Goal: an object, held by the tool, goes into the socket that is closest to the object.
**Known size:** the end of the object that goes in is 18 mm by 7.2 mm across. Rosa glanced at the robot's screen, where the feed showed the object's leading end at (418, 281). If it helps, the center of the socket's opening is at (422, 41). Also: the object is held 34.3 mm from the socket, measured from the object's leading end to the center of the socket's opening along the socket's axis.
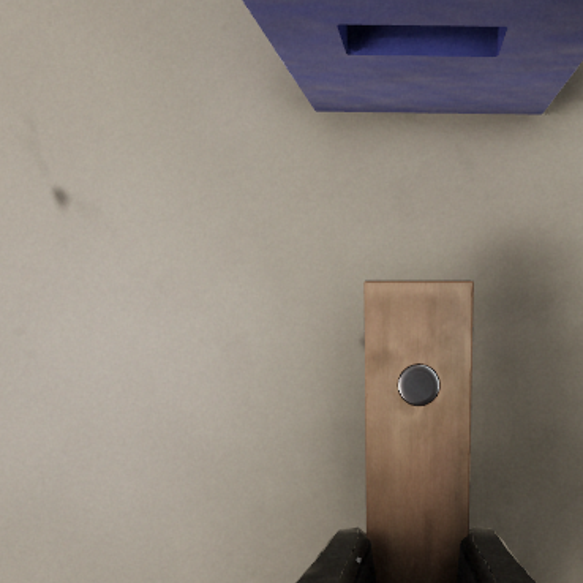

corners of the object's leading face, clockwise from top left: (363, 280), (474, 280), (469, 281), (365, 281)
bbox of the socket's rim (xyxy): [336, 24, 508, 57]
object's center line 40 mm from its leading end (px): (418, 511)
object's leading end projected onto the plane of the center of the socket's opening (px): (421, 54)

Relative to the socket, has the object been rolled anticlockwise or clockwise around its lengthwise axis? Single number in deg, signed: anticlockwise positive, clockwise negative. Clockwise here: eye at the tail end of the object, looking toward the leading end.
-2.3

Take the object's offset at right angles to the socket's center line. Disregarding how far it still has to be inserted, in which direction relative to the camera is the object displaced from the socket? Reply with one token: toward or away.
away

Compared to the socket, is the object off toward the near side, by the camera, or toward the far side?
Toward the far side, 6 mm.

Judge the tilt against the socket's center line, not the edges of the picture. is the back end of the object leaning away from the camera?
no

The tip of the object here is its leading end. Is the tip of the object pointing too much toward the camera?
No
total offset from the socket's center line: 6 mm
